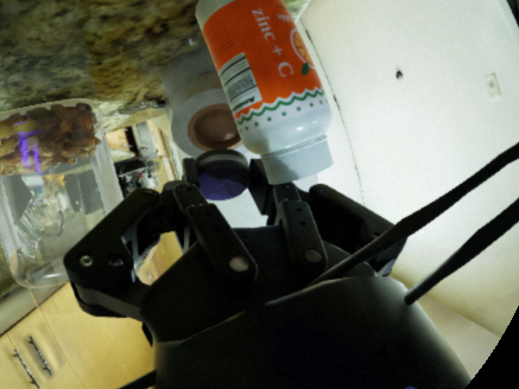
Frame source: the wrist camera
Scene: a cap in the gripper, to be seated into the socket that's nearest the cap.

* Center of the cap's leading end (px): [219, 168]
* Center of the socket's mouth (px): [219, 130]
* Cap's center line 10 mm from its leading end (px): [221, 179]
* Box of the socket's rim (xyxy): [193, 108, 246, 148]
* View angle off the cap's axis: 51°
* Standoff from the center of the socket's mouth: 31.7 mm
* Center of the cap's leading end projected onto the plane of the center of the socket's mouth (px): [216, 136]
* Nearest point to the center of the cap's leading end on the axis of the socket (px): [224, 161]
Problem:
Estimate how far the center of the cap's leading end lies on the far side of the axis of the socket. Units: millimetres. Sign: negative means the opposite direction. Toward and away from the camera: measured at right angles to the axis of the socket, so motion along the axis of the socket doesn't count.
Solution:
5.9
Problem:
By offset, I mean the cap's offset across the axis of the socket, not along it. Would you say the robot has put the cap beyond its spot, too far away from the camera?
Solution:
Yes
